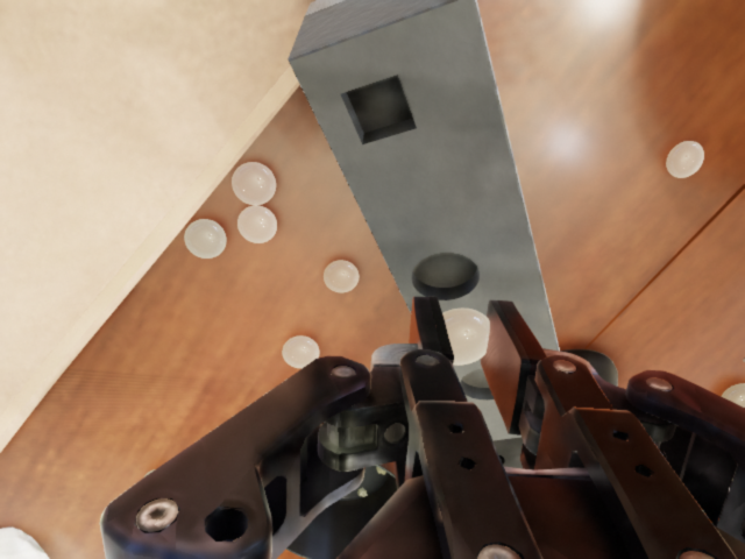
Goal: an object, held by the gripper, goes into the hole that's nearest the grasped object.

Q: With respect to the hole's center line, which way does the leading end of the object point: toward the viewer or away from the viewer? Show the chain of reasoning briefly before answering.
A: Leading end at (458, 327)
10 mm back along its center line: (462, 351)
If it were straight, that would be at (459, 353)
The difference has a component of 2.2 px toward the viewer
At about 2.17 px/mm, that's 2.2 / 2.17 = 1.0 mm
Its tail end leans asin(1.0 / 10) = 6° that way, so its leading end points away from the viewer
=> away
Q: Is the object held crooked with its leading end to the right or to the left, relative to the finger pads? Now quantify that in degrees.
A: 0°
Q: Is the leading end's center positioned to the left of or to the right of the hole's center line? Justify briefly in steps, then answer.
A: Leading end at (458, 327), hole at (445, 277)
Gap along the axis ≈ 23.7 mm
Pushed straight in, it lands at (454, 272)
Its miss has a component of 10.0 px to the right
Scale that way ≈ 3.05 px/mm
Offset = 10.0 / 3.05 = 3.3 mm
=> right
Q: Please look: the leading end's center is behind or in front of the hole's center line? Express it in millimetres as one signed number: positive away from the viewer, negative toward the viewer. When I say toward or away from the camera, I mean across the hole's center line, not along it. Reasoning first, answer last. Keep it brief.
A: Leading end at (458, 327), hole at (445, 277)
Gap along the axis ≈ 23.7 mm
Pushed straight in, it lands at (454, 272)
Its miss has a component of 4.7 px toward the viewer
Scale that way ≈ 2.17 px/mm
Offset = 4.7 / 2.17 = 2.2 mm
=> -2.2
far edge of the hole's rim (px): (446, 300)
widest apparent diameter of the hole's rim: 68 px
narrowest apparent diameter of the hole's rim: 47 px
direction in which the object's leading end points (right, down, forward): [-0.01, -0.62, 0.79]
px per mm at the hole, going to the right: 3.0
